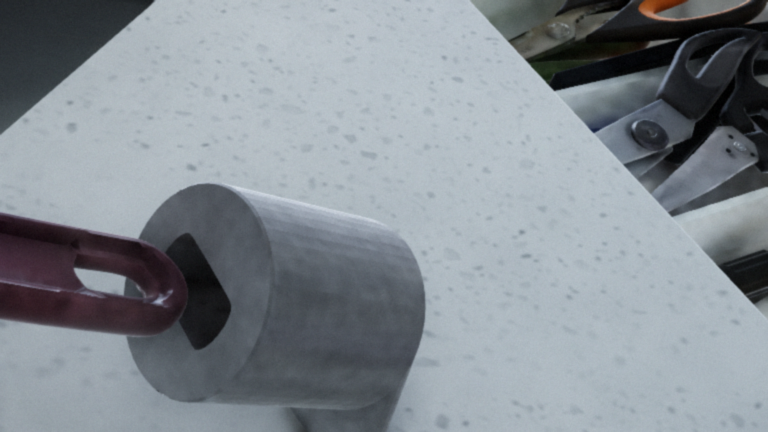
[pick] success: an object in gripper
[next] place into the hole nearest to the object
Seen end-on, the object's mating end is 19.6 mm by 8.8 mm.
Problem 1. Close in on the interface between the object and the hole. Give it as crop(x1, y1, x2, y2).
crop(20, 92, 360, 432)
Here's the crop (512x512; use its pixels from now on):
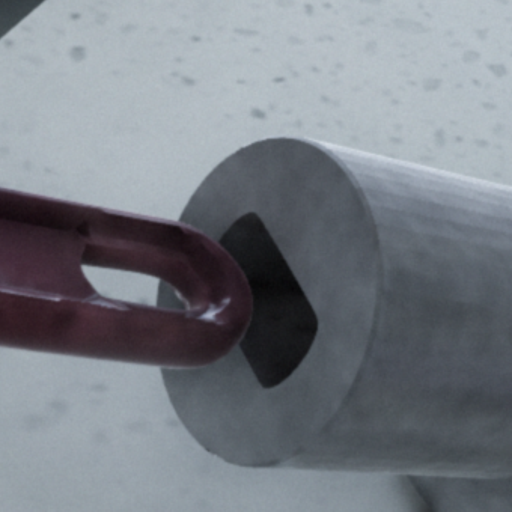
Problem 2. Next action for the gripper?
Roll the object 10 deg anticlockwise, as seen from its back end. Then push it straight in.
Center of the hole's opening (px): x=259, y=298
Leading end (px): x=237, y=304
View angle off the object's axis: 50 deg
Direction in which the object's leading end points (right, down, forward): [0.64, 0.17, 0.75]
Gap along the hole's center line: 2.3 mm
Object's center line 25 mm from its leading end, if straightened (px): x=72, y=282
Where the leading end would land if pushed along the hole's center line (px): x=251, y=306
